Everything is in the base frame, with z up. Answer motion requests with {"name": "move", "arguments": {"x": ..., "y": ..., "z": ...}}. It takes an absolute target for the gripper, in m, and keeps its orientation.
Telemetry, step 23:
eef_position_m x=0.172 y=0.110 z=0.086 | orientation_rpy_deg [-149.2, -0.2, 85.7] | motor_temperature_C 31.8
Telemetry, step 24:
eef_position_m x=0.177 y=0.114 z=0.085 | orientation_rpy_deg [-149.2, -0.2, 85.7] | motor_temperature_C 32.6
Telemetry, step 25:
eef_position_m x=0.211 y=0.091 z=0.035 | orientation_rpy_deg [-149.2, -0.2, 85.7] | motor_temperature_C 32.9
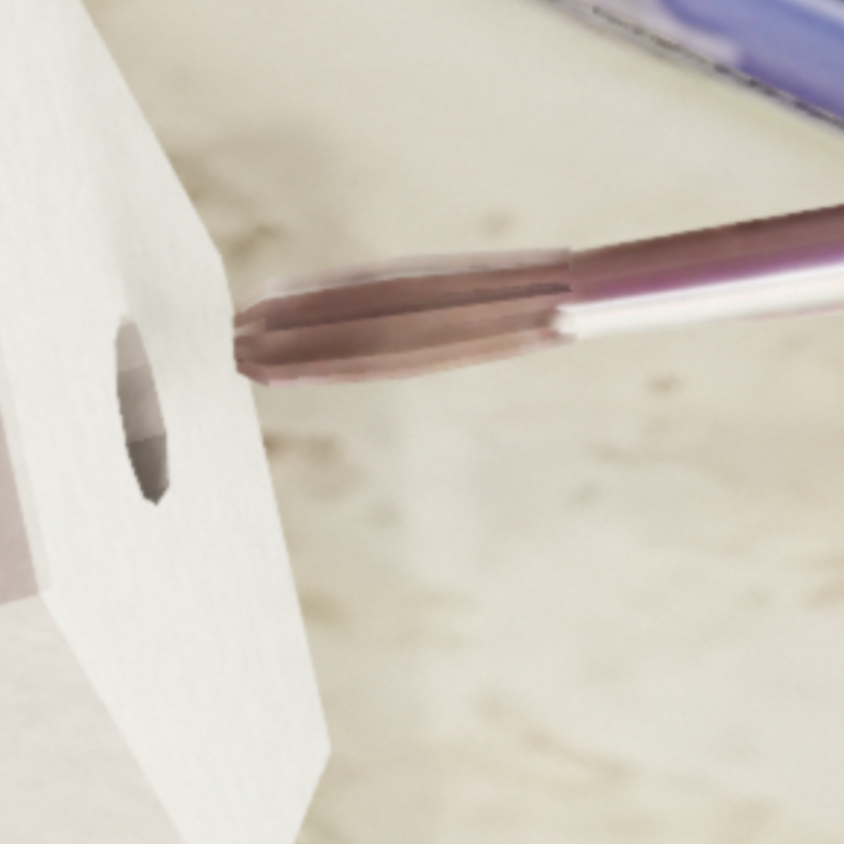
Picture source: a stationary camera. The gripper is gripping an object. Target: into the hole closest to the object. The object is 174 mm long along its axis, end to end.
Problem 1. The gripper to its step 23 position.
{"name": "move", "arguments": {"x": 0.172, "y": 0.110, "z": 0.086}}
